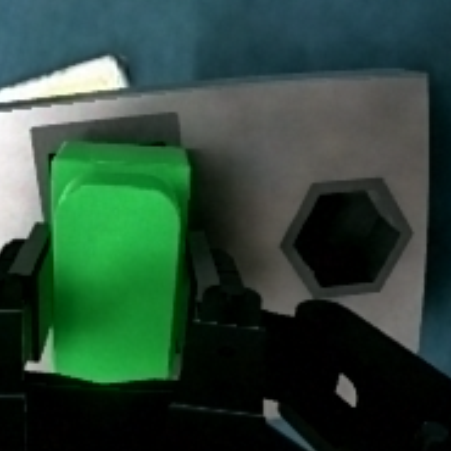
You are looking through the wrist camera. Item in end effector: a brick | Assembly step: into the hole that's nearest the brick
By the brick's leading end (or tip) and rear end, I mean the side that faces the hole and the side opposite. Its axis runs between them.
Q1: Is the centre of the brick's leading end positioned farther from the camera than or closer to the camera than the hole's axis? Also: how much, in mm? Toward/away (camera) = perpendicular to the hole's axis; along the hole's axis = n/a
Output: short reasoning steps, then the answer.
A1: Leading end at (118, 257), hole at (119, 259)
Gap along the axis ≈ 3.2 mm
Pushed straight in, it lands at (119, 253)
Its miss has a component of 5.9 px closer to the camera
Scale that way ≈ 3.26 px/mm
Offset = 5.9 / 3.26 = 1.8 mm
So: Closer, 1.8 mm
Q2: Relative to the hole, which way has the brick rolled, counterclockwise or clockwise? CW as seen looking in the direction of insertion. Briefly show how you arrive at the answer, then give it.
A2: Across its leading end, its midline runs from (61, 253) to (175, 260)
Matched to the hole, that would run from (62, 262) to (175, 251)
So it's rolled about 9° clockwise
So: Clockwise
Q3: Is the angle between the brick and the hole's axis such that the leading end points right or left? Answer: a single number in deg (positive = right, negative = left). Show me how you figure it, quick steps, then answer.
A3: Leading end at (118, 257)
30 mm back along its center line: (114, 304)
If it were straight, that would be at (104, 303)
The difference has a component of 9.4 px right
At about 4.32 px/mm, that's 9.4 / 4.32 = 2.2 mm
Its rear end leans asin(2.2 / 30) = 4° that way, so its leading end points left
So: -4
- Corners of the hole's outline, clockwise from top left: (47, 153), (166, 142), (186, 353), (80, 359)
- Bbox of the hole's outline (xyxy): [47, 142, 186, 359]
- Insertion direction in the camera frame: [0.05, -0.27, 0.96]
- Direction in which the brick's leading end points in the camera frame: [-0.03, -0.28, 0.96]
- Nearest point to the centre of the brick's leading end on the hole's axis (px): (118, 263)
